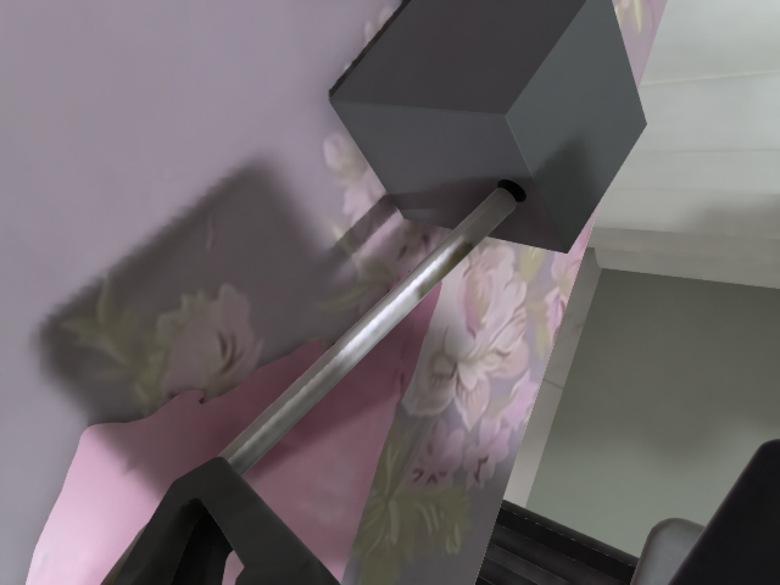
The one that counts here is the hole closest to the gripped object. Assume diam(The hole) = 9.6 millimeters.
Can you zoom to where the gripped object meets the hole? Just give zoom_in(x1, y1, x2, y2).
zoom_in(420, 140, 550, 270)
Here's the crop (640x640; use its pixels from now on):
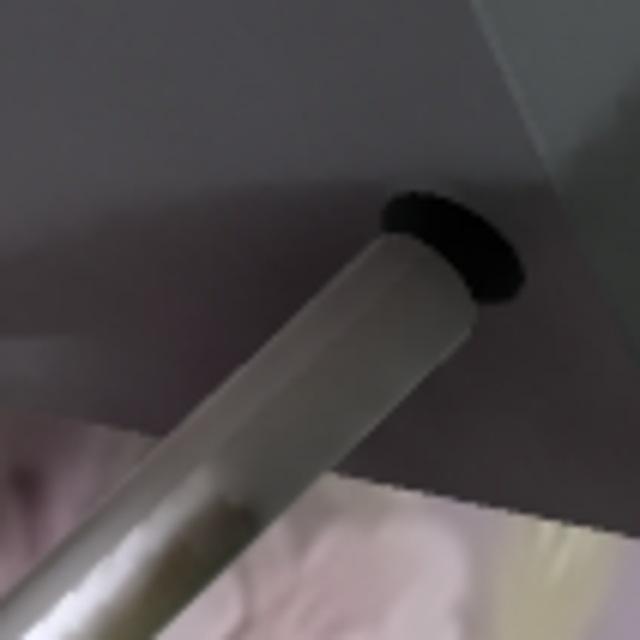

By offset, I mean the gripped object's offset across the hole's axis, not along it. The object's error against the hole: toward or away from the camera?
Away

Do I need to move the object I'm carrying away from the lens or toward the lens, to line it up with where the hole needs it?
I need to move it toward the lens.

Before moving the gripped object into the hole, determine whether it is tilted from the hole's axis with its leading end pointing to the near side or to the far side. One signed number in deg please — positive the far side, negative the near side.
0

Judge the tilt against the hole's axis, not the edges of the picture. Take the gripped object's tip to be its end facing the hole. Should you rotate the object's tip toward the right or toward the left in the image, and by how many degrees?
Toward the left, 11°

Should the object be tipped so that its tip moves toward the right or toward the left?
Its tip should move toward the left.

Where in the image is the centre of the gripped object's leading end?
(425,284)

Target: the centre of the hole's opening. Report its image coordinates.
(452,248)

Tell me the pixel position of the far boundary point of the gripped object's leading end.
(406,311)

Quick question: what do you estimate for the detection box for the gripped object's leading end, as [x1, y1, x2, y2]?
[374, 231, 477, 335]

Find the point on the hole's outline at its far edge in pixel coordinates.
(429,282)

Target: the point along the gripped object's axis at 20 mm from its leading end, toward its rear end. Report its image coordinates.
(206,494)

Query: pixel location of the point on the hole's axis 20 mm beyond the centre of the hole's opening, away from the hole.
(283,498)

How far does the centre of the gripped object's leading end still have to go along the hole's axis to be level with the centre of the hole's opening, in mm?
1.9 mm

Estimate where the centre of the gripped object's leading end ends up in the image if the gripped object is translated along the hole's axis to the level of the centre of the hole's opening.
(440,261)

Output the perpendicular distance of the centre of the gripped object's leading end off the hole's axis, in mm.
2.0
